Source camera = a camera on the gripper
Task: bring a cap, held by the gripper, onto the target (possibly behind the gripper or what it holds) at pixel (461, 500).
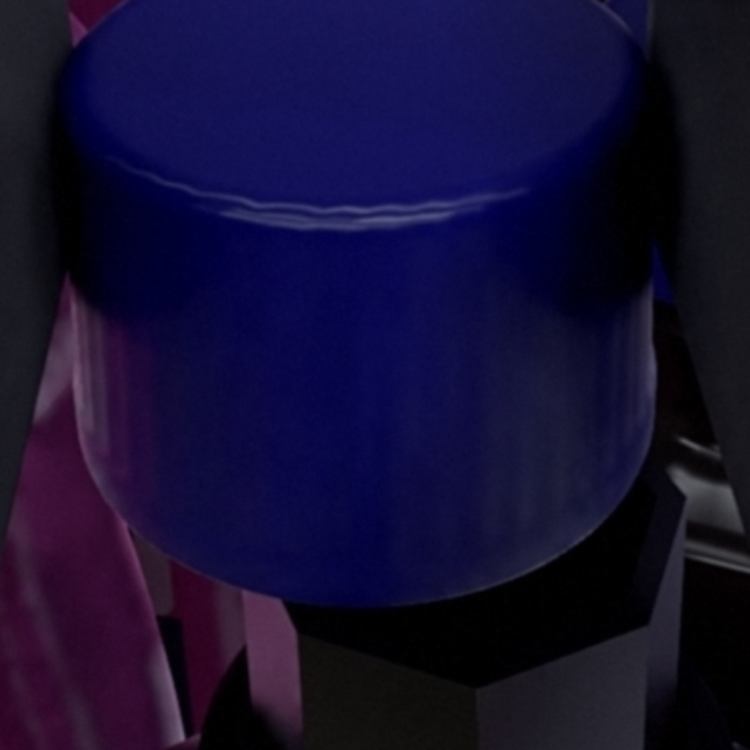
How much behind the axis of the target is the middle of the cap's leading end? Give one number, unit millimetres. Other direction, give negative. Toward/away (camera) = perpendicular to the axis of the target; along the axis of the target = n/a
0
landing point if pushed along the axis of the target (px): (368, 499)

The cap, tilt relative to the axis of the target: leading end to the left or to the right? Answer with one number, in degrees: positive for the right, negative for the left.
0
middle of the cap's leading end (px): (363, 387)
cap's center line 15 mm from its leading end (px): (354, 127)
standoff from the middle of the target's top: 7 mm
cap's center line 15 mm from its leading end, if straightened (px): (352, 125)
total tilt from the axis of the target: 1 degree
